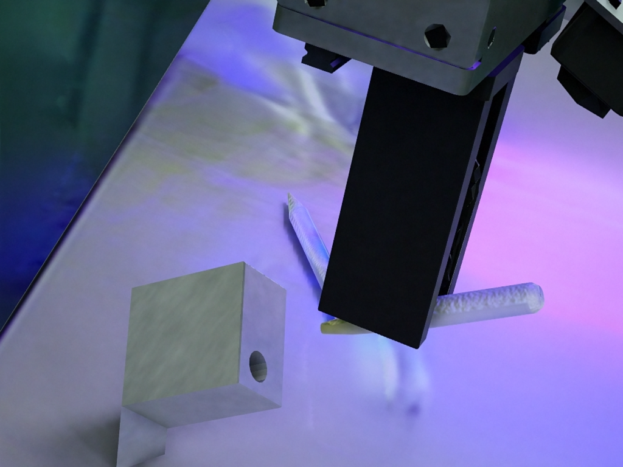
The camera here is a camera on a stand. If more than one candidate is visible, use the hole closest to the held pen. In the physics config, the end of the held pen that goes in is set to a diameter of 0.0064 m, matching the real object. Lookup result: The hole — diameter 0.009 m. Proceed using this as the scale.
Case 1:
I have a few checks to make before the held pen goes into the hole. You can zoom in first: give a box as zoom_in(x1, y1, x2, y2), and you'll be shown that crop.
zoom_in(230, 260, 390, 420)
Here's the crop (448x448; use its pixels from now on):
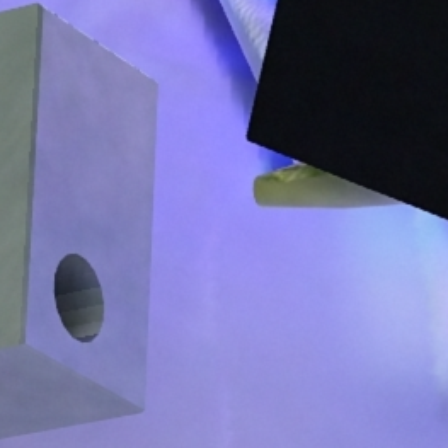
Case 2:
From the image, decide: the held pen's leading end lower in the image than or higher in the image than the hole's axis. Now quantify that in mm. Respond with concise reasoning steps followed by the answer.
Leading end at (256, 192), hole at (79, 298)
Gap along the axis ≈ 24.0 mm
Pushed straight in, it lands at (51, 235)
Its miss has a component of 67.0 px toward the top of the picture
Scale that way ≈ 10.01 px/mm
Offset = 67.0 / 10.01 = 6.7 mm
So: Higher, 6.7 mm
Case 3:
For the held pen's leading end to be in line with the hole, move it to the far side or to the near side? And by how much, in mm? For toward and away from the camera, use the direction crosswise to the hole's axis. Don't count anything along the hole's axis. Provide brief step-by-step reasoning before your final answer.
Leading end at (256, 192), hole at (79, 298)
Gap along the axis ≈ 24.0 mm
Pushed straight in, it lands at (51, 235)
Its miss has a component of 14.5 px to the near side
Scale that way ≈ 5.32 px/mm
Offset = 14.5 / 5.32 = 2.7 mm
So: Far side, 2.7 mm
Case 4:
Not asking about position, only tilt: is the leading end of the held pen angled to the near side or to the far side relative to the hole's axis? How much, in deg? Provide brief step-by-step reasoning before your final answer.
Leading end at (256, 192)
10 mm back along its center line: (347, 179)
If it were straight, that would be at (344, 173)
The difference has a component of 1.8 px to the far side
At about 4.95 px/mm, that's 1.8 / 4.95 = 0.4 mm
Its tail end leans asin(0.4 / 10) = 2° that way, so its leading end points to the near side
So: Near side, 2°
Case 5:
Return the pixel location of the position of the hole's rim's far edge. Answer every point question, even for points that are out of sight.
(102, 292)
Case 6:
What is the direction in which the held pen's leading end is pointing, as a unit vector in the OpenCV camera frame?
[-0.88, 0.15, 0.46]
